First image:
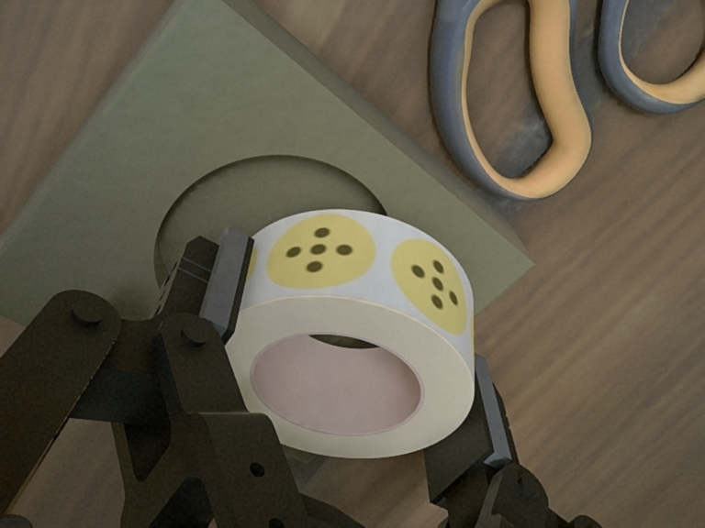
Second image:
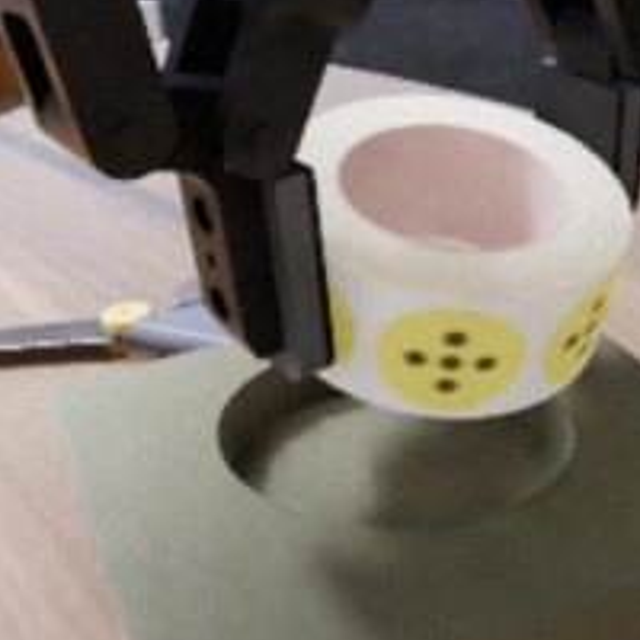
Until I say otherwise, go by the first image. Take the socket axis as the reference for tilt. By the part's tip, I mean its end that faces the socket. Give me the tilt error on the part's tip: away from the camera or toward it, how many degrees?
Toward the camera, 10°

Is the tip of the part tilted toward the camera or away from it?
toward

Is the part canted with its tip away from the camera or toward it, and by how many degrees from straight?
Tip toward the camera, 10°

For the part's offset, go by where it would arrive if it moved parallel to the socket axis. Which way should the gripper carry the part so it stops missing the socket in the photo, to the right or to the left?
It should carry it to the left.

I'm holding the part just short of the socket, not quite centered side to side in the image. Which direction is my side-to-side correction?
Leftward.

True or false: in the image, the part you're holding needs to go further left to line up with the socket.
True

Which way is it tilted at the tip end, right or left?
right

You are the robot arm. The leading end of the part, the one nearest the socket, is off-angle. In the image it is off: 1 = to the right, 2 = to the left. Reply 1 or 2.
1

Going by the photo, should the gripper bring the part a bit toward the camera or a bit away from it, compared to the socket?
A bit toward the camera, 3 mm.
